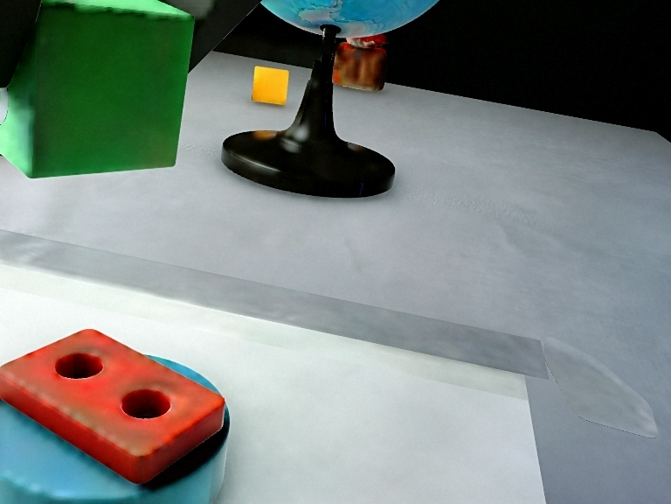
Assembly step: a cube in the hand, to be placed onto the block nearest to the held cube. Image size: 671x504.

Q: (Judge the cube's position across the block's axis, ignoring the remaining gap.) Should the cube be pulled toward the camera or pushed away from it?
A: pushed

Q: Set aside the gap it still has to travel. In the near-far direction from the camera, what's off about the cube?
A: It's too near the camera.

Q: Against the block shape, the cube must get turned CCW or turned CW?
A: CCW

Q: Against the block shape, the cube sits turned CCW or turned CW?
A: CW

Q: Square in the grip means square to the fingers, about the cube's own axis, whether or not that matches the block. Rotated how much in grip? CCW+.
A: -2°

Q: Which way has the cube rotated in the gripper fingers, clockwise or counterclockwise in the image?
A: Clockwise

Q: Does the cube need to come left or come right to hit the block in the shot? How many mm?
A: Right, 8.8 mm

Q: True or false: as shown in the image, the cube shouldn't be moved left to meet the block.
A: True

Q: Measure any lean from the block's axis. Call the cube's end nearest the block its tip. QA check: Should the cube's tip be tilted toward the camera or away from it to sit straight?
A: The tip should be tilted 4° toward the camera.

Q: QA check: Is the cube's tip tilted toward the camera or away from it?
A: The tip is tilted 4° away from the camera.

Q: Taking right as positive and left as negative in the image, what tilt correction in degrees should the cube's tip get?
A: 3°

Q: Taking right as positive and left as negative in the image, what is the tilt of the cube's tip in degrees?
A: -3°

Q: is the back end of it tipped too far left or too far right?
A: right
